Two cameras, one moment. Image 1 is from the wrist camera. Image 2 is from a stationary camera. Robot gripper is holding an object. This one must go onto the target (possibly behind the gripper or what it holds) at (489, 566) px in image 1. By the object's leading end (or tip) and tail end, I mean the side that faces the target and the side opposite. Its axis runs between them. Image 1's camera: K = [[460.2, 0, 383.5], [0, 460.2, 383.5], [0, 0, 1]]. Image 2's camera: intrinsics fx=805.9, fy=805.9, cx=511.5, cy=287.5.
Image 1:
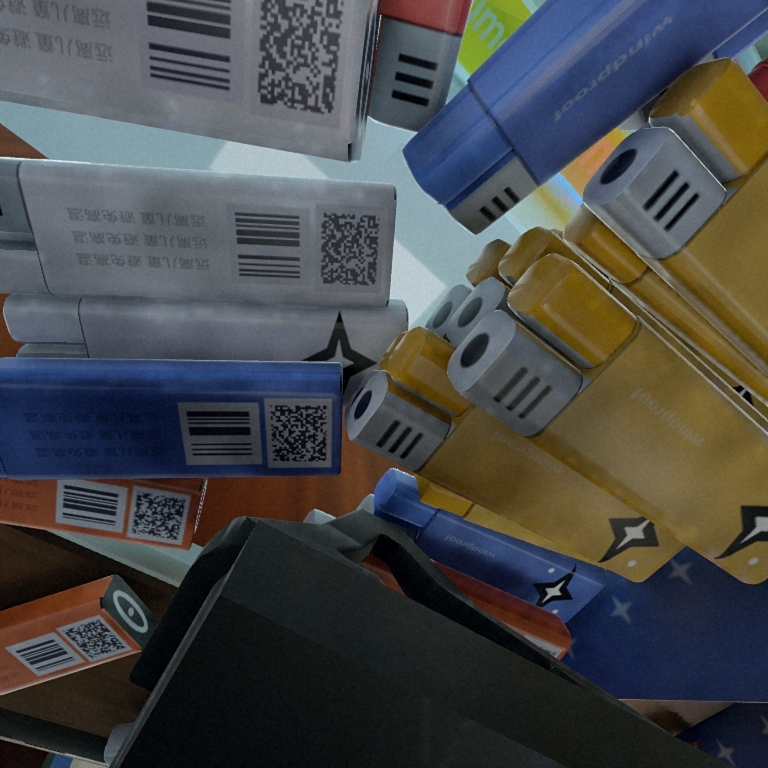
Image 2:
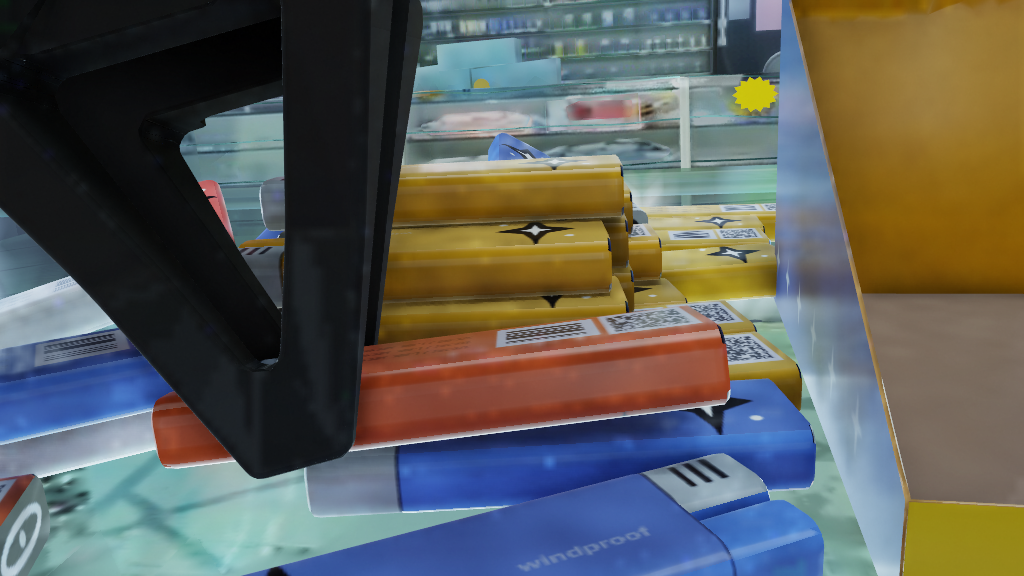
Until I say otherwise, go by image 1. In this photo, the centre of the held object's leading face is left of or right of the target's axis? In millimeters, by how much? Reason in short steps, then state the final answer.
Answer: Leading end at [421, 593], target at [489, 566]
Gap along the axis ≈ 5.3 mm
Pushed straight on, it lands at [418, 578]
Its miss has a component of 71.8 px left
Scale that way ≈ 3.38 px/mm
Offset = 71.8 / 3.38 = 21.2 mm
=> left, 21.2 mm

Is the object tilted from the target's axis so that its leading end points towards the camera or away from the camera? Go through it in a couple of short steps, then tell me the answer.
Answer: If it were straight, the object would be seen about 52° from end-on
It's seen about 43° from end-on
Its tail end leans 52 - 43 = 9° towards the camera, so its leading end points away from the camera
=> away

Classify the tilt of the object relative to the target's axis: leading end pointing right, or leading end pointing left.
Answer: left
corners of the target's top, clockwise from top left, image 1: [394, 488], [612, 582], [563, 627], [349, 548]
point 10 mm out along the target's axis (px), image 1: [500, 595]
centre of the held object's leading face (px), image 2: [449, 421]
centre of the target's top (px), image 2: [554, 412]
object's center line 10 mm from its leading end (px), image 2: [440, 358]
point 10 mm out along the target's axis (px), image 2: [551, 358]
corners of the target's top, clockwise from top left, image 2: [329, 399], [770, 374], [818, 427], [299, 457]
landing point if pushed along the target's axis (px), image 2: [452, 452]

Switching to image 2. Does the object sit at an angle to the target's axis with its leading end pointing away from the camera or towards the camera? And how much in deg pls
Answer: towards, 9 deg
